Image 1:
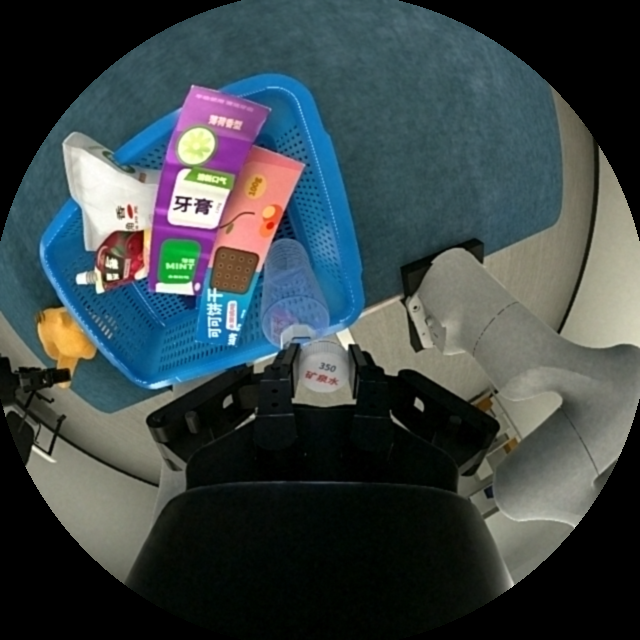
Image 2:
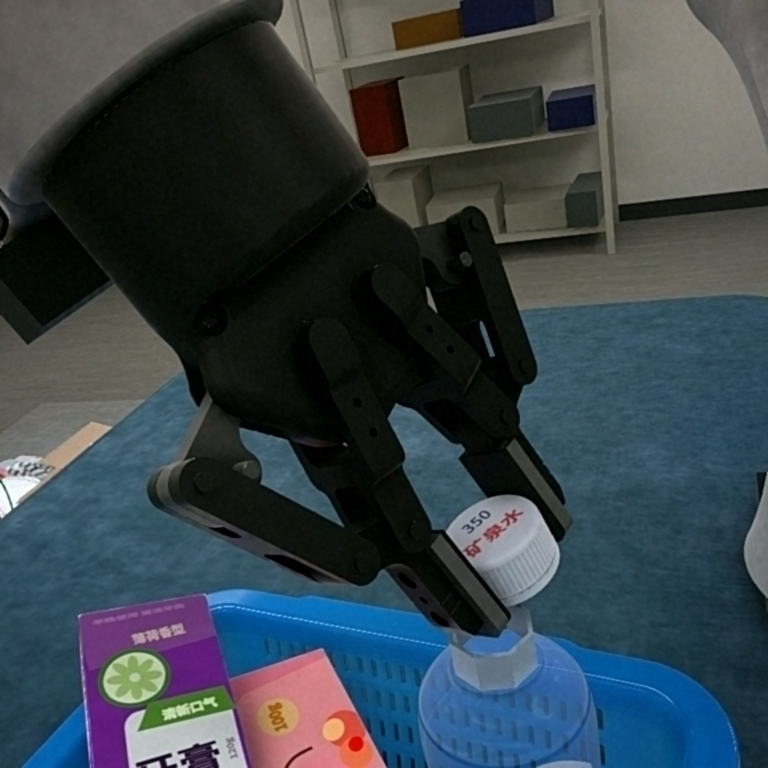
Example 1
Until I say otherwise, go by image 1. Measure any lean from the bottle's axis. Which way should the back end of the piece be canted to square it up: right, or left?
It should be canted right.
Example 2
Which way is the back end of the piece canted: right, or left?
It's canted left.
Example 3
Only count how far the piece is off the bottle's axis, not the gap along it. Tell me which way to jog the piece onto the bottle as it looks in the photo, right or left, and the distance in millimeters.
Left, 15 millimeters
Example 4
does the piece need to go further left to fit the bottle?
yes
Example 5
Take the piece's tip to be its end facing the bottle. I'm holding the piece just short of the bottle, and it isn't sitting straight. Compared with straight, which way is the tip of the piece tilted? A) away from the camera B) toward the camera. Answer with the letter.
A
